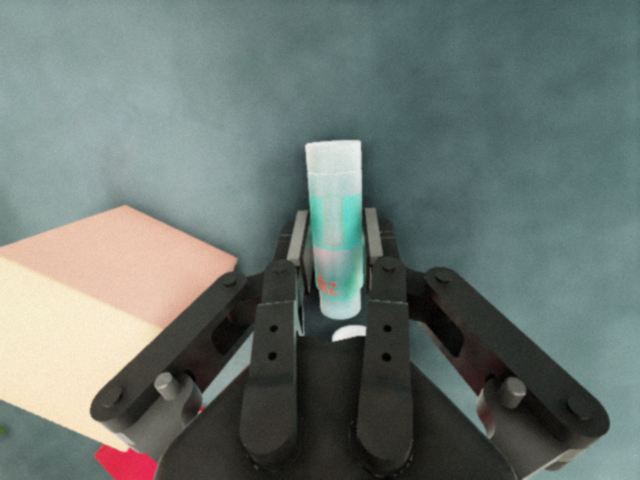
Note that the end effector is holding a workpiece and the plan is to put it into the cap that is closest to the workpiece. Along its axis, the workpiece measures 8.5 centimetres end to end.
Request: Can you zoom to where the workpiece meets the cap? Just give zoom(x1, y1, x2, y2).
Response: zoom(230, 170, 450, 390)
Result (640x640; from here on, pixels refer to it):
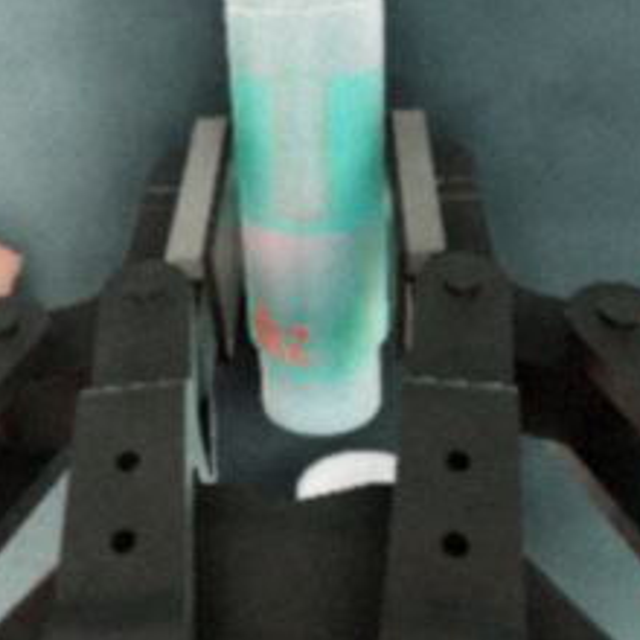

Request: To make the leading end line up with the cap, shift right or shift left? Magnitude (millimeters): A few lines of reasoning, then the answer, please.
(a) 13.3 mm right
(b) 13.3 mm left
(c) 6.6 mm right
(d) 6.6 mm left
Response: Leading end at [321, 402], cap at [362, 488]
Gap along the axis ≈ 17.5 mm
Pushed straight in, it lands at [326, 482]
Its miss has a component of 35.2 px left
Scale that way ≈ 5.31 px/mm
Offset = 35.2 / 5.31 = 6.6 mm
=> c

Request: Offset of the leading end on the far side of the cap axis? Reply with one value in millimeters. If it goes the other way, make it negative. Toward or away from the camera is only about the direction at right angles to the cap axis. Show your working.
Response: Leading end at [321, 402], cap at [362, 488]
Gap along the axis ≈ 17.5 mm
Pushed straight in, it lands at [326, 482]
Its miss has a component of 7.0 px away from the camera
Scale that way ≈ 3.28 px/mm
Offset = 7.0 / 3.28 = 2.1 mm
=> 2.1

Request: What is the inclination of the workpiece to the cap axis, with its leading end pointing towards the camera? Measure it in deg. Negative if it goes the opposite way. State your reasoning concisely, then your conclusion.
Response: If it were straight, the workpiece would be seen about 59° from end-on
It's seen about 57° from end-on
Its back end leans 59 - 57 = 2° towards the camera, so its leading end points away from the camera
=> -2

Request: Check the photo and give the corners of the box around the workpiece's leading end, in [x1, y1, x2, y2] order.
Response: [264, 371, 380, 436]

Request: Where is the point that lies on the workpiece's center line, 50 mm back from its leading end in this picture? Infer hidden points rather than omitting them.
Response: [309, 141]

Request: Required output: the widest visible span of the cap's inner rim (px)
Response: 116 px

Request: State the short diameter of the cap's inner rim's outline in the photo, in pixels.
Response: 71 px

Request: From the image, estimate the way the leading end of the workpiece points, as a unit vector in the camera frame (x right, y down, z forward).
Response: [0.06, 0.94, 0.35]

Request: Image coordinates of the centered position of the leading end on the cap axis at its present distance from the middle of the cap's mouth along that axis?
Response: [358, 406]

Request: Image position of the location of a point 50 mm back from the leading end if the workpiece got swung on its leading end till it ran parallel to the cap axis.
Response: [305, 139]
